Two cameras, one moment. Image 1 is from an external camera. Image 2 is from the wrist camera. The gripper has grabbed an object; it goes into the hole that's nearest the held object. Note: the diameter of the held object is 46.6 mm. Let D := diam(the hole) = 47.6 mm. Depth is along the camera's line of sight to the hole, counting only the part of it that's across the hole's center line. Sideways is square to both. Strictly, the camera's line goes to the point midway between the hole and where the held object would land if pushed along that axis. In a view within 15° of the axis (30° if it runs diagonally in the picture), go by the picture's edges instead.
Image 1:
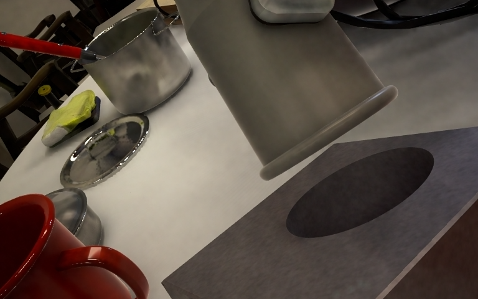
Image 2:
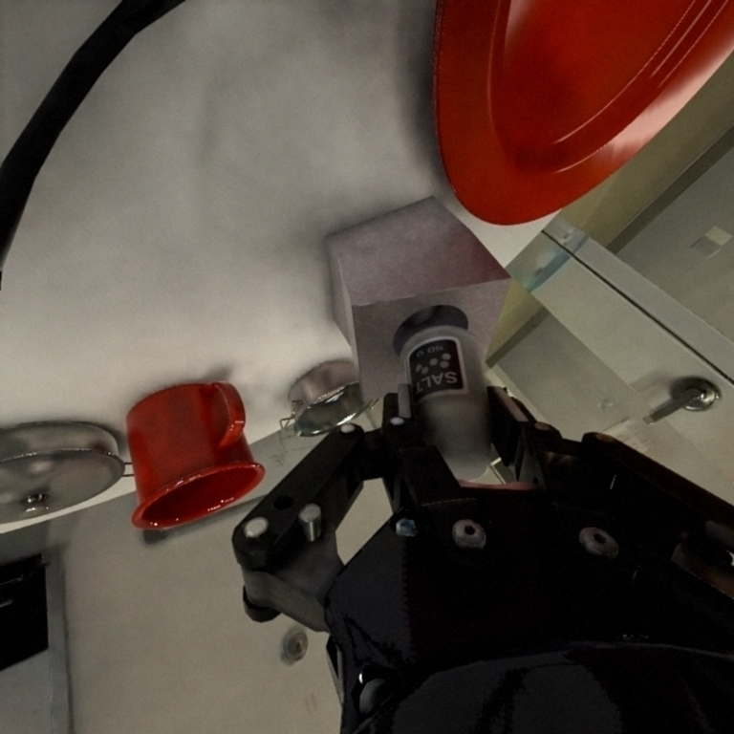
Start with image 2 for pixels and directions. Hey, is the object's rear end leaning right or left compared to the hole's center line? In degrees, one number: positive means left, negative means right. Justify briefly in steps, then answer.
Leading end at (440, 355)
50 mm back along its center line: (451, 429)
If it were straight, that would be at (476, 430)
The difference has a component of 21.6 px left
At about 2.16 px/mm, that's 21.6 / 2.16 = 10.0 mm
Its rear end leans asin(10.0 / 50) = 12° that way, so its leading end points right
Answer: 12
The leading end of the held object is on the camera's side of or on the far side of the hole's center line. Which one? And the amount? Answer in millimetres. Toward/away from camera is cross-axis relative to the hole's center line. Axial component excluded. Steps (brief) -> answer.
Image 2: leading end at (440, 355), hole at (430, 336)
Image 1: leading end at (331, 140), hole at (356, 189)
Let g be the gap along the axis, d the offset away from image 2's camera, and s the offset to the right in image 2
s ≈ 0.3 mm
In image 2 it looks 12.4 mm out along the axis: 0.75 g + 0.66 d = 12.4
In image 1 it looks 15.8 mm out along the axis: 0.93 g - 0.31 d - 0.2 s = 15.8
Solving: g = 16.9 mm, d = -0.4 mm
Answer: 0.4 mm to the camera's side
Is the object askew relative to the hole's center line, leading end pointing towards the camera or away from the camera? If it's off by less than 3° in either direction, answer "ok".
away
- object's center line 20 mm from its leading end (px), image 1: (293, 84)
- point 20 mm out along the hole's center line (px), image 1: (325, 132)
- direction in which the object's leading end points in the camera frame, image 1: [0.54, 0.84, -0.05]
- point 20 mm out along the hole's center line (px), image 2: (441, 360)
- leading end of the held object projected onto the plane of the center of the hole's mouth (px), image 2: (430, 335)
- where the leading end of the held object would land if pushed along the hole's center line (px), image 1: (357, 188)
